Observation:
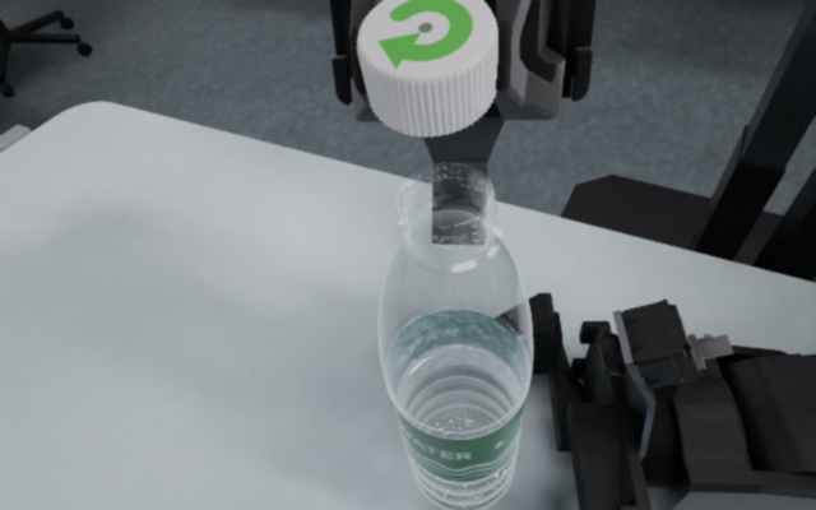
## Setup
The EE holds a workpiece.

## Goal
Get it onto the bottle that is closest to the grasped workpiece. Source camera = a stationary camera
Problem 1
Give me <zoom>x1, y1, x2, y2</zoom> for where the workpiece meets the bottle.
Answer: <zoom>260, 0, 640, 380</zoom>
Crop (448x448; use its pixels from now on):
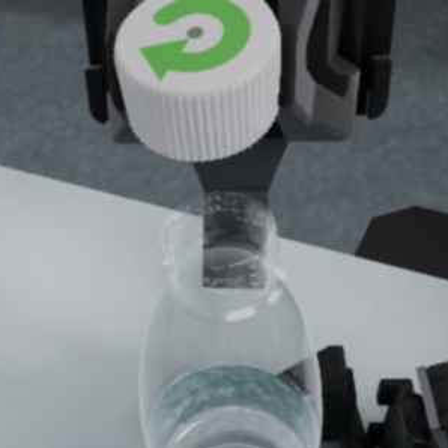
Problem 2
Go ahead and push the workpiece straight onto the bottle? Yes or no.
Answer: No. Swing the workpiece's upper end 12° away from the camera, pivoting on its lower end. Shift the workpiece 1.6 mm right and 4.9 mm toward the camera. Then push it straight on.
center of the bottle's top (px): x=218, y=227
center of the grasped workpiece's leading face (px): x=202, y=102
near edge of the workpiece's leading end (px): x=207, y=161
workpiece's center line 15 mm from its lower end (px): x=195, y=42
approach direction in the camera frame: [0.10, 0.64, 0.76]
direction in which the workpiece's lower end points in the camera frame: [0.13, 0.46, 0.88]
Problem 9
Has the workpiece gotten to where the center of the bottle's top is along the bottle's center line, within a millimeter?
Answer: no
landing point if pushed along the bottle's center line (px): x=211, y=214
